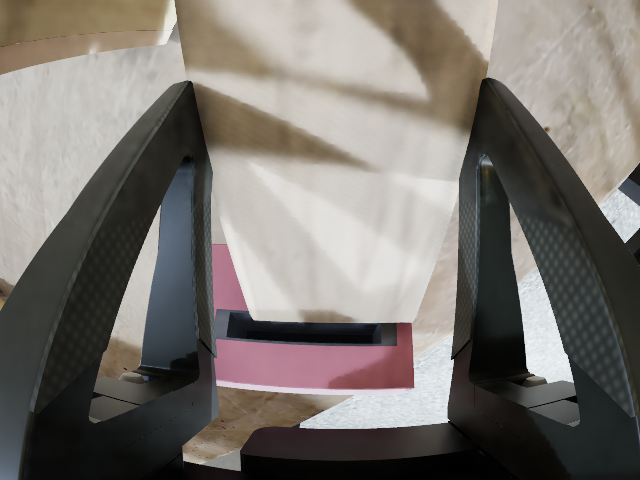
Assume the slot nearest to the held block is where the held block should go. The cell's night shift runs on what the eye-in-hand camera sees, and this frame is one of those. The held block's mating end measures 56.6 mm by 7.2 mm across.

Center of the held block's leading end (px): (333,314)
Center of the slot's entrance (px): (302,329)
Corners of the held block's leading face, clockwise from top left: (256,304), (410,306), (413,322), (253,320)
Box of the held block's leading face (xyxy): [253, 304, 413, 322]
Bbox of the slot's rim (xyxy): [226, 312, 381, 343]
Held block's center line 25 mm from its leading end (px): (334,267)
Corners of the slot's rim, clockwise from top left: (229,312), (380,317), (381,343), (226,337)
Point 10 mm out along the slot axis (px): (300,321)
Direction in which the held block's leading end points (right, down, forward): [0.02, 0.73, 0.68]
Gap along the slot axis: 12.1 mm
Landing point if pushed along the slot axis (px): (333,324)
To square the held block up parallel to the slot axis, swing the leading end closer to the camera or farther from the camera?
Farther
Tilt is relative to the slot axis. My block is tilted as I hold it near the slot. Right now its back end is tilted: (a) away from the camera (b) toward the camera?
a
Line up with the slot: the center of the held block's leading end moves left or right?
Left
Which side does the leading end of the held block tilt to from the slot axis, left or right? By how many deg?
3.7 deg left
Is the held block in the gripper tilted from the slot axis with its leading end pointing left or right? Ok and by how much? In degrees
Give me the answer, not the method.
3.7 deg left
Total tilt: 16.2 deg
